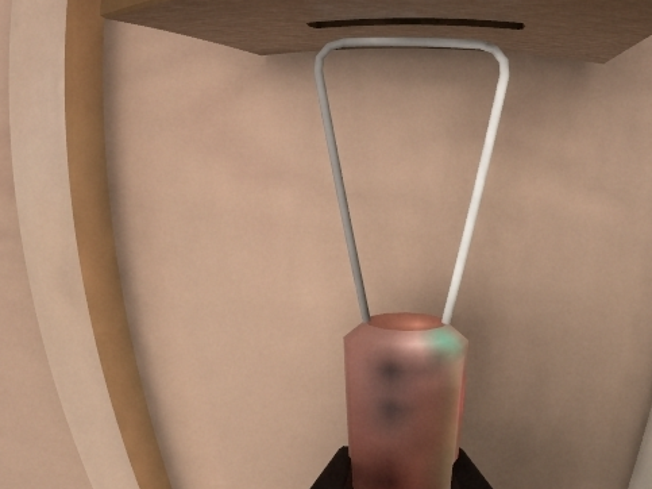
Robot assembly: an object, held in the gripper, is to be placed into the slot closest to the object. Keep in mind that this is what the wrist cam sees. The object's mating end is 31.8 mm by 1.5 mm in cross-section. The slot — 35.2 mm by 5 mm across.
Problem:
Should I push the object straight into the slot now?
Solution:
No. Roll the object 9° counterclockwise, as seen from its tail end. Then guide it straight in.
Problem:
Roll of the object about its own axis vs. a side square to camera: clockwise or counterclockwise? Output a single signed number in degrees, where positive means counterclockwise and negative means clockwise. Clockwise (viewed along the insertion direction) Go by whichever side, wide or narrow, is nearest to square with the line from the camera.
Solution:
0
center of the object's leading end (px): (412, 37)
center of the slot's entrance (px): (413, 21)
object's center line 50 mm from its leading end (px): (407, 325)
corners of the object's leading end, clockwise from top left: (325, 37), (498, 40), (496, 42), (327, 39)
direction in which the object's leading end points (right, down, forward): [0.01, -0.92, -0.39]
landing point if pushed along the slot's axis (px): (412, 23)
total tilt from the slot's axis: 1°
